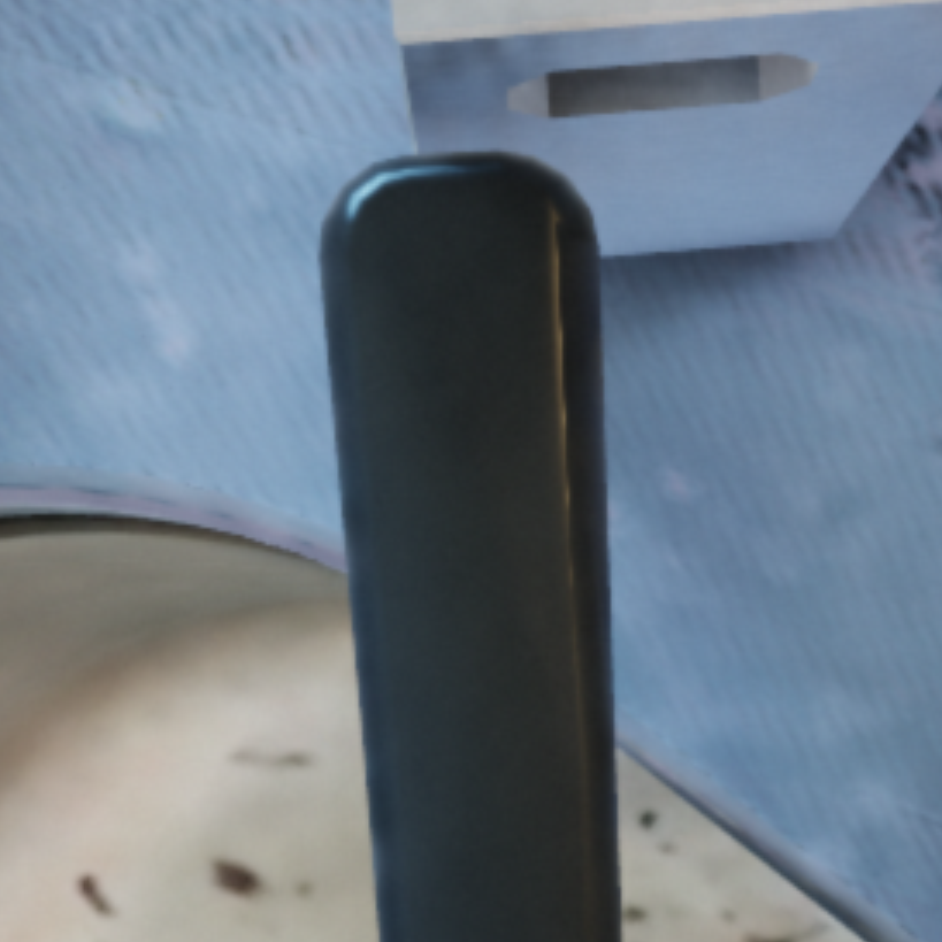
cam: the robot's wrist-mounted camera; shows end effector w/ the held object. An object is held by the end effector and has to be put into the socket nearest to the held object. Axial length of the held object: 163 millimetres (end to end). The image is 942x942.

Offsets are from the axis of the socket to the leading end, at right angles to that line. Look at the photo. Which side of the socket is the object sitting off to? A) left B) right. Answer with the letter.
A
